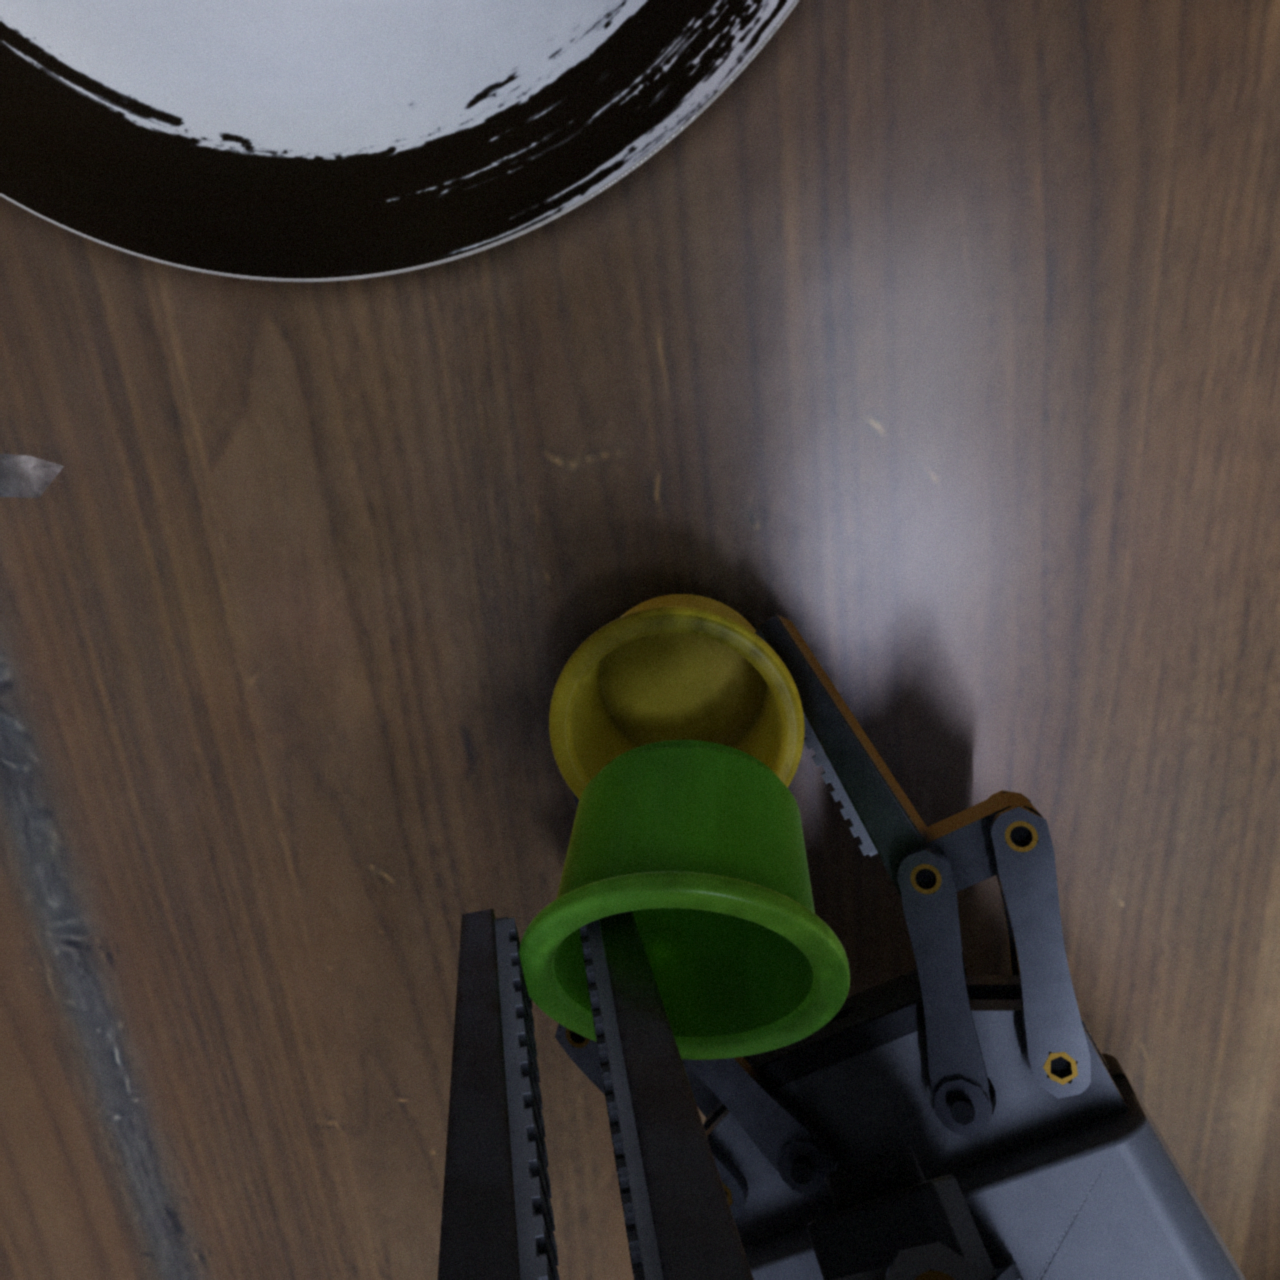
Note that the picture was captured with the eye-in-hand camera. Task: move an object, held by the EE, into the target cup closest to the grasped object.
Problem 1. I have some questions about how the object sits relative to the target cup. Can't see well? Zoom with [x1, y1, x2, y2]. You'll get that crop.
[530, 550, 1140, 1160]
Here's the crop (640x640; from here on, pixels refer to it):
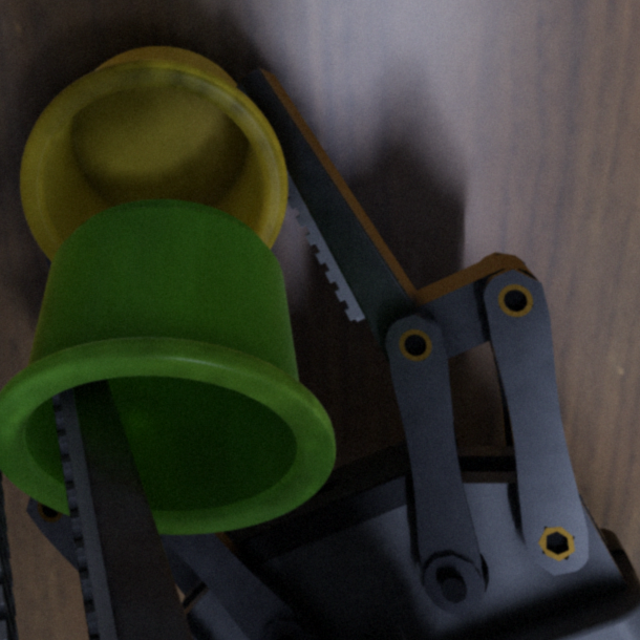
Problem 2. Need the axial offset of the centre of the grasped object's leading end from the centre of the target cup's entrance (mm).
32 mm
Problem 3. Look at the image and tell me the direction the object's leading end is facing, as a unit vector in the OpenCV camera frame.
[0.07, -0.65, 0.75]
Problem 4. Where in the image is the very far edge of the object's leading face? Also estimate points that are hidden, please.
(159, 332)
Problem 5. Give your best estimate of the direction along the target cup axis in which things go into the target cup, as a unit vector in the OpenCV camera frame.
[0.08, -0.32, 0.94]
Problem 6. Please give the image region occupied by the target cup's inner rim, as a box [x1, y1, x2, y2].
[43, 88, 262, 289]
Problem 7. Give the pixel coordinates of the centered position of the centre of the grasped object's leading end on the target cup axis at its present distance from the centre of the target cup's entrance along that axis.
(143, 268)
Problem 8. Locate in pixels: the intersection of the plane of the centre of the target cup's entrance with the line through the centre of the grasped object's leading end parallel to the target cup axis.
(170, 193)
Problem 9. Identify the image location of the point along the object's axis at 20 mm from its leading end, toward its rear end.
(162, 371)
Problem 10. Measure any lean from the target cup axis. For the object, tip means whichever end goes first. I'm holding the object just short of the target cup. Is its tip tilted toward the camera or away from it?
Toward the camera.
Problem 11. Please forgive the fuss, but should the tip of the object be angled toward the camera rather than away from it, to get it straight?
No
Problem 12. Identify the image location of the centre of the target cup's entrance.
(151, 192)
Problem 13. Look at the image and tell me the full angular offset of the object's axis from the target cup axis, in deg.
22°
